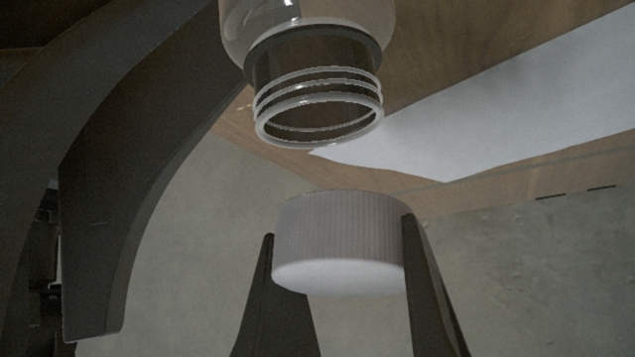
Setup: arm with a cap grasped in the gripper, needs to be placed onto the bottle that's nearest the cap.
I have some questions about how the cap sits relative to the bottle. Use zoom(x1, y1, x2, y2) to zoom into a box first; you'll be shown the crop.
zoom(190, 80, 460, 350)
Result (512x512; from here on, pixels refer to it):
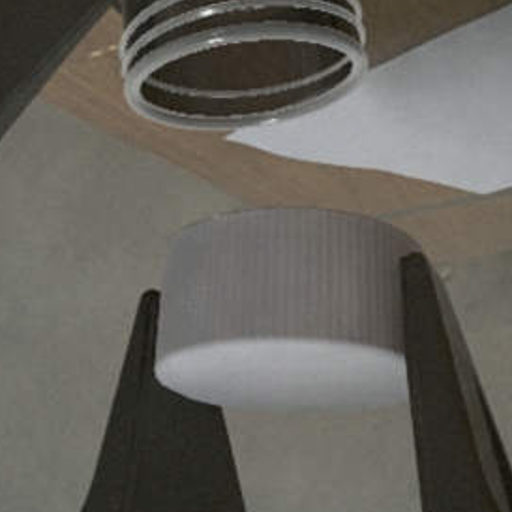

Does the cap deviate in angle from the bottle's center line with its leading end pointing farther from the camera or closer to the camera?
farther

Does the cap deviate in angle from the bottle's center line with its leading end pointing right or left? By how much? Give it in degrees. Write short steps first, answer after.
Leading end at (286,257)
10 mm back along its center line: (285,325)
If it were straight, that would be at (295,327)
The difference has a component of 9.5 px left
At about 7.2 px/mm, that's 9.5 / 7.2 = 1.3 mm
Its tail end leans asin(1.3 / 10) = 7° that way, so its leading end points right
Answer: right, 7 degrees

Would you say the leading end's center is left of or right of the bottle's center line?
right

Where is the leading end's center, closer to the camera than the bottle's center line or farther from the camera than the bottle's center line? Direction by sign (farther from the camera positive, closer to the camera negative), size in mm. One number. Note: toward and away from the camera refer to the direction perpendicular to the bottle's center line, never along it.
13.7

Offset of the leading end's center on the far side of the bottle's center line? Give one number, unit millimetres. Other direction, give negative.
13.7
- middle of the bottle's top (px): (247,90)
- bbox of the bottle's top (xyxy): [125, 34, 368, 133]
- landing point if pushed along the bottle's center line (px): (270,122)
